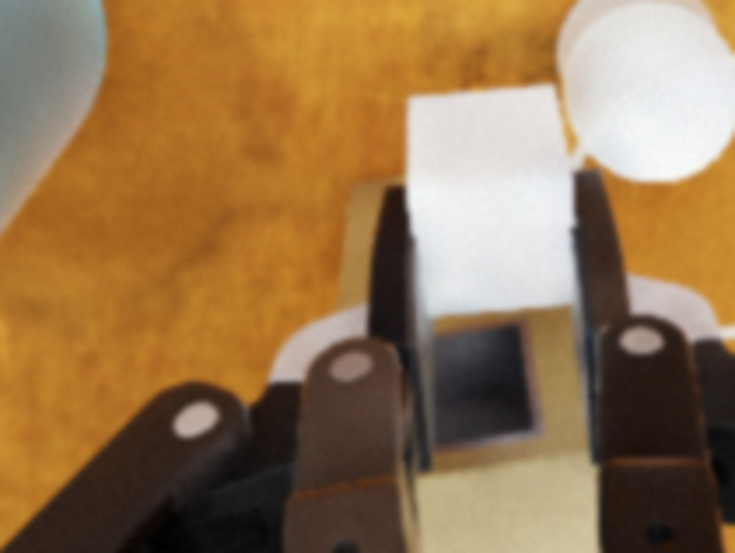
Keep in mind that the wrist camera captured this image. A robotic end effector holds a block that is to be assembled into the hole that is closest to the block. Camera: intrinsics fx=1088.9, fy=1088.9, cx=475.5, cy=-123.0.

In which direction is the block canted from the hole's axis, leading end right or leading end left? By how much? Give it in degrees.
4° left
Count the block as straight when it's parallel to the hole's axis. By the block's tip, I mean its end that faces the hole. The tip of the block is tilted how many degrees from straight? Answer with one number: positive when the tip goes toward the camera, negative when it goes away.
-9°
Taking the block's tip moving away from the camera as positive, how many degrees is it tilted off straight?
9°
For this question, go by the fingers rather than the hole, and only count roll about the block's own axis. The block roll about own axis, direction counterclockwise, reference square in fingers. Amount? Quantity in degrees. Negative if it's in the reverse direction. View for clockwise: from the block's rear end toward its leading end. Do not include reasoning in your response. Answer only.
1
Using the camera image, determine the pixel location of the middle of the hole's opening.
(450, 386)
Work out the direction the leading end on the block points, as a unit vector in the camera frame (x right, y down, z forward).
[0.07, 0.91, 0.40]
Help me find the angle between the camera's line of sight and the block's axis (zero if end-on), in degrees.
47
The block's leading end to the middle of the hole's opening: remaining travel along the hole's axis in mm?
23.8 mm
